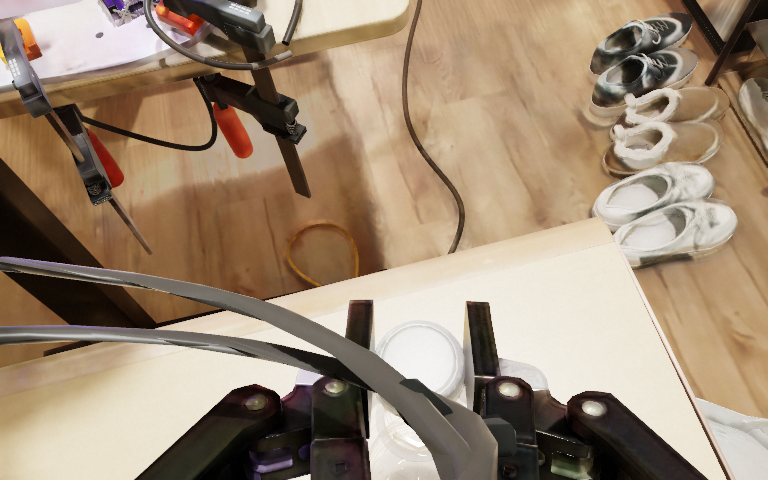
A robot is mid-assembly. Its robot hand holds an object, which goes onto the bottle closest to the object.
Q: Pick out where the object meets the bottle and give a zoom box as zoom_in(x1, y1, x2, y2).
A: zoom_in(320, 280, 520, 480)
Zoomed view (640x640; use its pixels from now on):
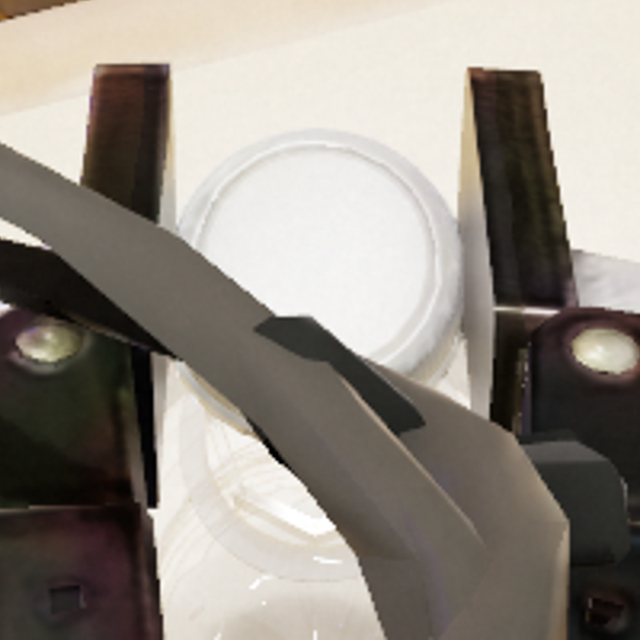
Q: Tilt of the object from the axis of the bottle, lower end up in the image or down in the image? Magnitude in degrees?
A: 1 deg up
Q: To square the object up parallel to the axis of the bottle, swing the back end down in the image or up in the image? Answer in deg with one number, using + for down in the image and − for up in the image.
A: -1
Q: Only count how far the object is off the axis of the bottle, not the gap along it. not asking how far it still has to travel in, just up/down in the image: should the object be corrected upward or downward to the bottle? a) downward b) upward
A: a
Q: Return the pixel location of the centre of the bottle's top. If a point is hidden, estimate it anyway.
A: (319, 414)
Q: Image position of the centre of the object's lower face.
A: (313, 293)
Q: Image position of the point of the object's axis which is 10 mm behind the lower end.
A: (315, 263)
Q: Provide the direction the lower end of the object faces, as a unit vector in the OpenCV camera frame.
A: [0.03, 0.45, 0.89]
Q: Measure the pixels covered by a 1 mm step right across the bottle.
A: 9.3
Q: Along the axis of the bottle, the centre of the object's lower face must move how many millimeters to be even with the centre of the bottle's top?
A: Can't tell exactly from nearly end-on: probably 28 to 53 mm. A look from the side would help.
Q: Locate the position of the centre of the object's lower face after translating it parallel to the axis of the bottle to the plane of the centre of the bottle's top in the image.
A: (314, 376)
